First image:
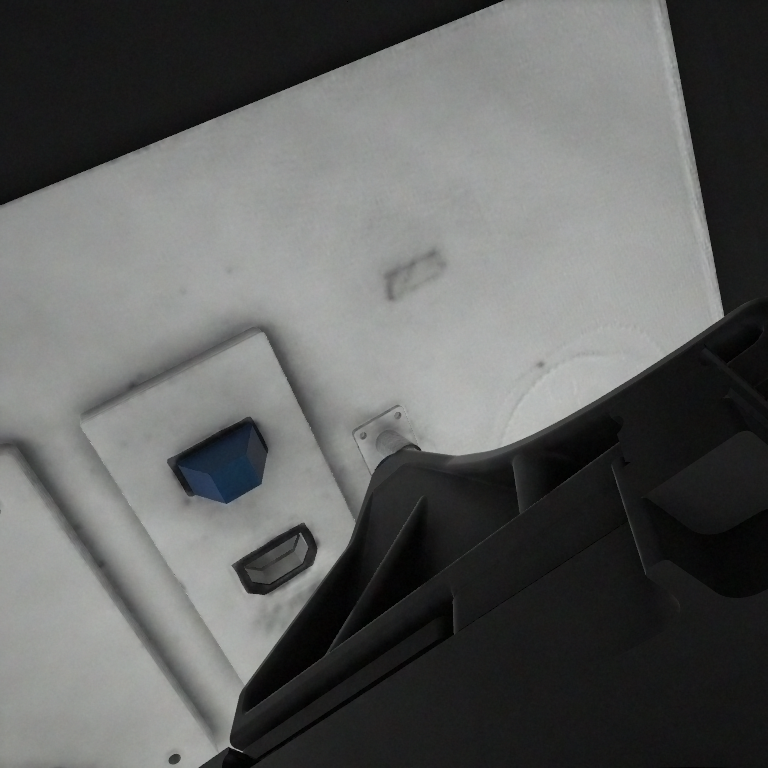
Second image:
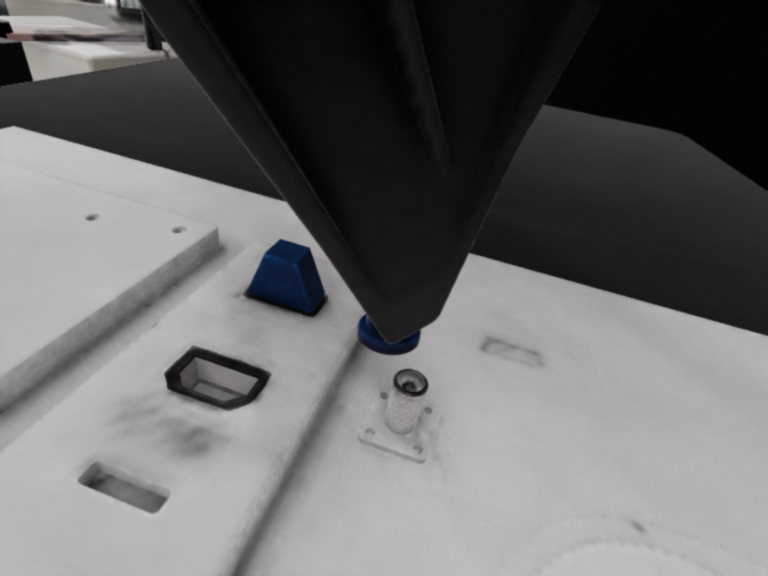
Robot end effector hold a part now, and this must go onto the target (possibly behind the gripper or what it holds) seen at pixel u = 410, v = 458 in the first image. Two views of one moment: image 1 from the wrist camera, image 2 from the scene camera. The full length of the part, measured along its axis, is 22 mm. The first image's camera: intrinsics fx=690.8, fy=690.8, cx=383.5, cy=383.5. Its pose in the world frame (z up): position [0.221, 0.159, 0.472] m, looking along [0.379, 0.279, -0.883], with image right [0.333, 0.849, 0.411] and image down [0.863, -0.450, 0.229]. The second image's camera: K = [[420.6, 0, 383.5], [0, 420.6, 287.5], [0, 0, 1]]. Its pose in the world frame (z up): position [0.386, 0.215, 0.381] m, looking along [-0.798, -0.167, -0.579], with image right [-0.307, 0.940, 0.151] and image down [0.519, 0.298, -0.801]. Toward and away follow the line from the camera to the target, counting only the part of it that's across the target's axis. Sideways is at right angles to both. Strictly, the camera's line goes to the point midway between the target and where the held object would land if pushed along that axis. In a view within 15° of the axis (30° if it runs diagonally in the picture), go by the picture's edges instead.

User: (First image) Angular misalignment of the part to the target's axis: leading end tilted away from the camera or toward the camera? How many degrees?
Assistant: away, 8.5 degrees

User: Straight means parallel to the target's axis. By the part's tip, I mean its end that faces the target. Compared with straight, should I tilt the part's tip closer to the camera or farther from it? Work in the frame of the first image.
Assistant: Closer to the camera.

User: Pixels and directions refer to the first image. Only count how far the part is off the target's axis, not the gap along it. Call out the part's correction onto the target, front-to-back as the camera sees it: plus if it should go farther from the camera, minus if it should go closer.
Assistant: +5.3 mm

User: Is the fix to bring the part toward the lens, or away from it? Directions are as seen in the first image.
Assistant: Away from the lens, 5.3 mm.
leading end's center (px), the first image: (398,478)
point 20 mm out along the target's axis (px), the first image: (444,484)
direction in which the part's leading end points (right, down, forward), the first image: [-0.30, -0.15, 0.94]
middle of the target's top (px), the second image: (411,381)
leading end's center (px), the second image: (388,337)
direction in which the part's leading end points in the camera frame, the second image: [-0.12, 0.88, 0.46]
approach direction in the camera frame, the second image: [-0.15, 0.80, 0.58]
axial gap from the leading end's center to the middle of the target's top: 9.1 mm
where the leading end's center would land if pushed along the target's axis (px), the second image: (382,364)
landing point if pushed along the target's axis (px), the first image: (384,466)

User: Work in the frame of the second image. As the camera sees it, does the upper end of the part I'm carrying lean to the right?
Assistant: No

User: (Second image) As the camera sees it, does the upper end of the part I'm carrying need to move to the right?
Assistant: Yes
